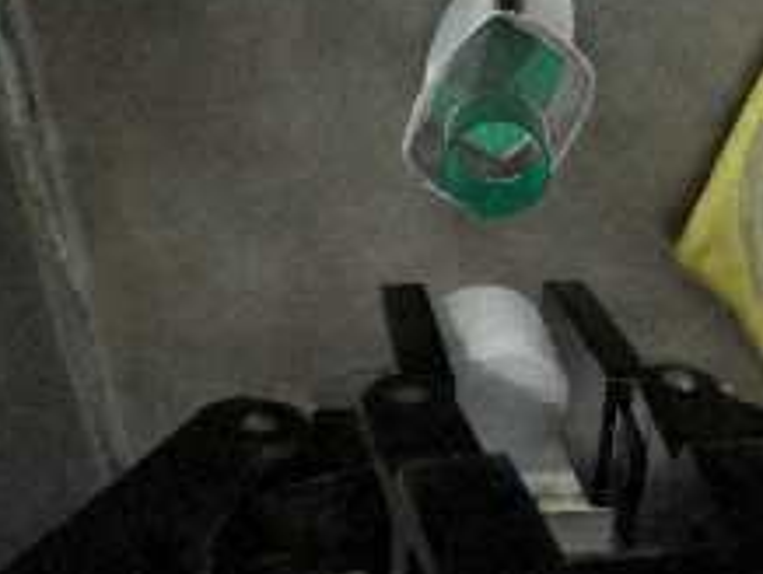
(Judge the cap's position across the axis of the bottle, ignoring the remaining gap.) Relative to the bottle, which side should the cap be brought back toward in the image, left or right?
Right

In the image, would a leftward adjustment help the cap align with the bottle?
No

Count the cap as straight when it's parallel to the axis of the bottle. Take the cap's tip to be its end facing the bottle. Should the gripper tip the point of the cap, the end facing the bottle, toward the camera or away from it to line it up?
Away from it

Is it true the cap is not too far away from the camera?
No

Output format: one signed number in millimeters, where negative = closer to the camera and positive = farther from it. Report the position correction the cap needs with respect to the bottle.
-19.2

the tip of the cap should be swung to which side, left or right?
right

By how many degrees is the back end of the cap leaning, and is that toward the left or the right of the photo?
13°, toward the right.

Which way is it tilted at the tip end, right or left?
left
